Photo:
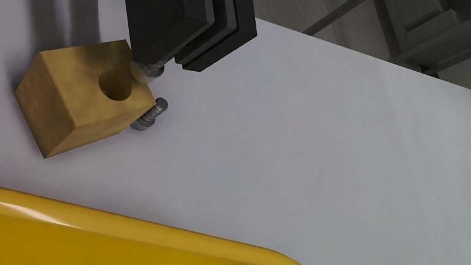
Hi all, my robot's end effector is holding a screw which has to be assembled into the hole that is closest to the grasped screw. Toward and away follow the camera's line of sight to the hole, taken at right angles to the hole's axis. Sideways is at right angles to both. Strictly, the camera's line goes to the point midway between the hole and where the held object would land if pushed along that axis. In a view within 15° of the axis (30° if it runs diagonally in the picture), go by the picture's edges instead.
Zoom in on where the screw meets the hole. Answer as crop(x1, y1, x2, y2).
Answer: crop(70, 30, 170, 130)
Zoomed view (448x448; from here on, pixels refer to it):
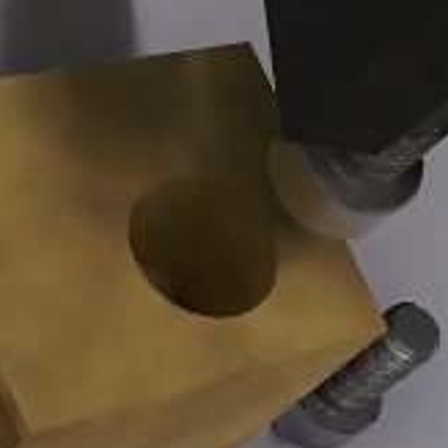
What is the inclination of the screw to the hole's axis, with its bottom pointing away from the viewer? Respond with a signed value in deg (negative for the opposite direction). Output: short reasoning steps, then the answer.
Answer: Bottom at (327, 179)
10 mm back along its center line: (391, 126)
If it were straight, that would be at (392, 118)
The difference has a component of 6.5 px toward the viewer
At about 10.33 px/mm, that's 6.5 / 10.33 = 0.6 mm
Its tail end leans asin(0.6 / 10) = 3° that way, so its bottom points away from the viewer
Final answer: 3
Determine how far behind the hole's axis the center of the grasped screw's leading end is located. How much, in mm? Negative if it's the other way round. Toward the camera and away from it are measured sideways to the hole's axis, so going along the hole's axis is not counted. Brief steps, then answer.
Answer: Bottom at (327, 179), hole at (204, 245)
Gap along the axis ≈ 9.4 mm
Pushed straight in, it lands at (271, 232)
Its miss has a component of 56.1 px away from the viewer
Scale that way ≈ 10.37 px/mm
Offset = 56.1 / 10.37 = 5.4 mm
Final answer: 5.4
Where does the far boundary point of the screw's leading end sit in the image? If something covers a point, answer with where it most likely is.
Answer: (364, 142)
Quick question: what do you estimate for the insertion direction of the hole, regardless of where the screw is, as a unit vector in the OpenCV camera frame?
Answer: [-0.63, 0.33, 0.70]
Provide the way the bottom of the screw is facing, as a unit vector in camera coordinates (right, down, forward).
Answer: [-0.63, 0.27, 0.73]
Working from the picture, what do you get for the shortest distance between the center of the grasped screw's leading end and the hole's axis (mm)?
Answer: 6.1
